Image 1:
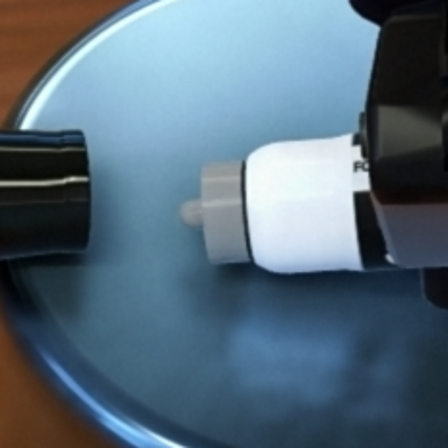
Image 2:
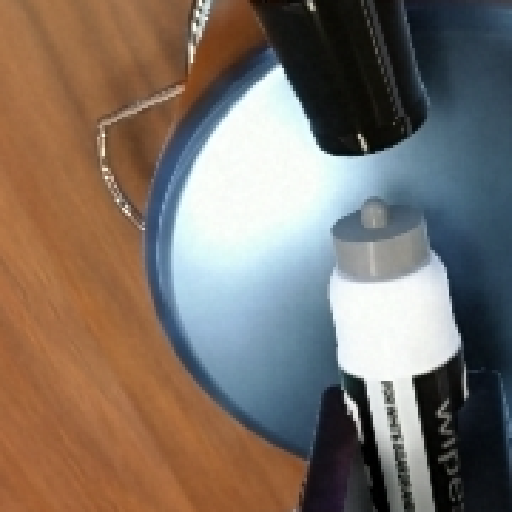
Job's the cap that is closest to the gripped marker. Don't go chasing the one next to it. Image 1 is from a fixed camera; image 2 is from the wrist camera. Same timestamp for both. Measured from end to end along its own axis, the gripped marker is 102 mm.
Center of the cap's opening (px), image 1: x=83, y=190
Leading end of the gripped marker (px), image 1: x=178, y=215
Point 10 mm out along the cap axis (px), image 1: x=162, y=188
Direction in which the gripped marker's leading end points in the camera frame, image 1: [-0.98, 0.07, 0.18]
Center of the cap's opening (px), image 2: x=372, y=124
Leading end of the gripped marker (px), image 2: x=372, y=197
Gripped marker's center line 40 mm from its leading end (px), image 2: x=417, y=453
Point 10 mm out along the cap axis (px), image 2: x=394, y=186
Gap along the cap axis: 0.0117 m
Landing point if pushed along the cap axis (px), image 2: x=346, y=126
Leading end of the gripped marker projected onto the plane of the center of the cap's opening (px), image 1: x=86, y=218

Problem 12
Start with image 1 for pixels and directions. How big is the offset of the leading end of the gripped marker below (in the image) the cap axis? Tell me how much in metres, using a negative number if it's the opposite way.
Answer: 0.0036

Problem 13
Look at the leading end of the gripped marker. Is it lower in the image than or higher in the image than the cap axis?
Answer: Lower

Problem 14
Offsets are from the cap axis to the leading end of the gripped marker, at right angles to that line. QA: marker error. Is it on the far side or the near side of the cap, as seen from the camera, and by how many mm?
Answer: Near side, 1.3 mm

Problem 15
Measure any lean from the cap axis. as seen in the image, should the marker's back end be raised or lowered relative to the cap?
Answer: it should be lowered.

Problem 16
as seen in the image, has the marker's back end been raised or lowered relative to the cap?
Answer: it's been raised.

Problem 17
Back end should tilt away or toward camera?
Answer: away

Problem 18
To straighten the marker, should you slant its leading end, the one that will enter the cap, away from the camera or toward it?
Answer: toward
